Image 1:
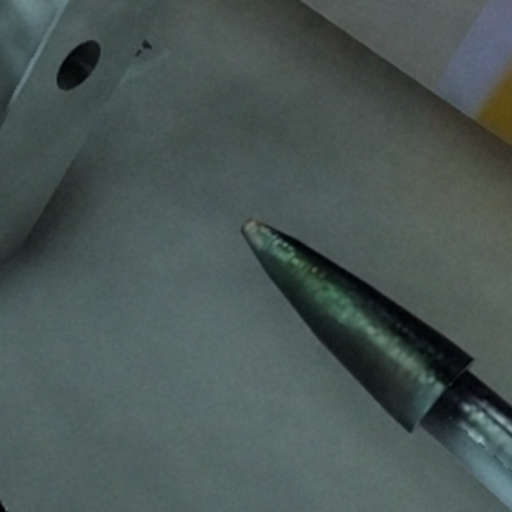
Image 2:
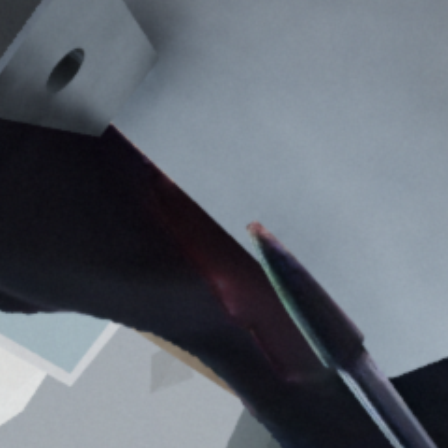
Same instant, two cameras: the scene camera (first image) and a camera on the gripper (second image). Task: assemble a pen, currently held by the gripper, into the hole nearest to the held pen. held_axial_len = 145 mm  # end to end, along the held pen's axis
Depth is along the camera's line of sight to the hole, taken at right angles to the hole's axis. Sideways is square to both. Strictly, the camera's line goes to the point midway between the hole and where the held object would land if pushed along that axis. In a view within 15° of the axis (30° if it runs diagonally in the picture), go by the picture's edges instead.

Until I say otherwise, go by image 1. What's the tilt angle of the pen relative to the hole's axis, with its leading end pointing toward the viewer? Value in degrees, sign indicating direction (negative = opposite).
-13

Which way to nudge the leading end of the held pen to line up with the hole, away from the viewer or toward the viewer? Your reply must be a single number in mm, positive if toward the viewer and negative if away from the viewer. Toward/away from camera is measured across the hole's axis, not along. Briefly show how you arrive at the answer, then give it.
Image 1: leading end at (246, 225), hole at (78, 65)
Image 2: leading end at (250, 223), hole at (65, 71)
Let g be the gap along the axis, d the offset away from image 1's camera, and s the offset downward in image 1
s ≈ 1.2 mm
In image 1 it looks 28.8 mm out along the axis: 0.86 g + 0.51 d = 28.8
In image 2 it looks -1.1 mm across the axis (down is positive): -0.95 d + 0.3 s = -1.1
Solving: g = 32.6 mm, d = 1.5 mm
Answer: 1.5

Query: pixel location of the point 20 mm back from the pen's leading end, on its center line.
(373, 333)

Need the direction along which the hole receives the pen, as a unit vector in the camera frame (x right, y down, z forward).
[-0.71, -0.63, 0.33]

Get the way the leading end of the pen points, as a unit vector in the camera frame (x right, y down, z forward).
[-0.64, -0.55, 0.54]

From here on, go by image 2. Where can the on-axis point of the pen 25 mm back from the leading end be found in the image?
(332, 333)

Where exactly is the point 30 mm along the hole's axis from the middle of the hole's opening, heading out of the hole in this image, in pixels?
(234, 218)

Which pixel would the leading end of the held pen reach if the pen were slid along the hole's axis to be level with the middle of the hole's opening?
(73, 68)

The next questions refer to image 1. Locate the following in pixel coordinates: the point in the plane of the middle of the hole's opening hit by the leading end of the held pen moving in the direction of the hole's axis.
(77, 76)
